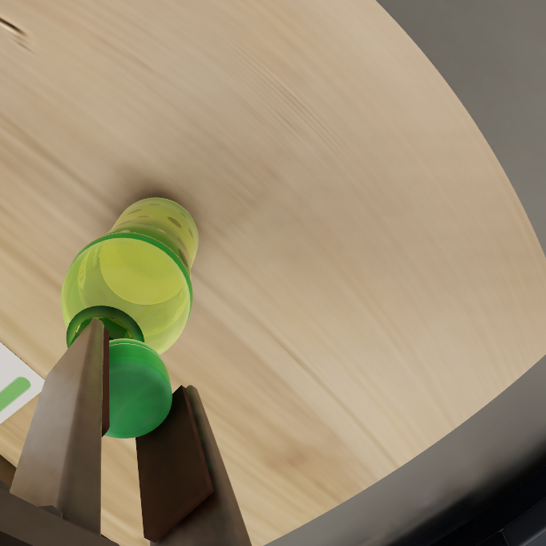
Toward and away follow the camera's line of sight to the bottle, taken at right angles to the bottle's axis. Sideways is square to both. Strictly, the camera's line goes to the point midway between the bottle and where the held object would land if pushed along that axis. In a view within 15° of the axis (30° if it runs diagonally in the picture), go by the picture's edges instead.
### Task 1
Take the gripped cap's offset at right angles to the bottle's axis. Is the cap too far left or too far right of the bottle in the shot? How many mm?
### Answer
Right, 11.0 mm
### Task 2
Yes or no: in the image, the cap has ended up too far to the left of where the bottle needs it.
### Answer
No
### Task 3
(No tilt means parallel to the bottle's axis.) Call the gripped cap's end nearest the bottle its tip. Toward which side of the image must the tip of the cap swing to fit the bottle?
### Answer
Right
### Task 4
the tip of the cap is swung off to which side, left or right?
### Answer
left
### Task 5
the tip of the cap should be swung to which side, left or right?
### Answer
right
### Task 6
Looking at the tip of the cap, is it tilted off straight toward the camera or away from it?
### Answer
Away
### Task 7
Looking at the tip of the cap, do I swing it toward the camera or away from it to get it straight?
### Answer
Toward
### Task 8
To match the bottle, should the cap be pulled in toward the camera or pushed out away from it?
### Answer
Pushed out
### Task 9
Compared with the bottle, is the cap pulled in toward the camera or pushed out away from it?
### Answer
Pulled in
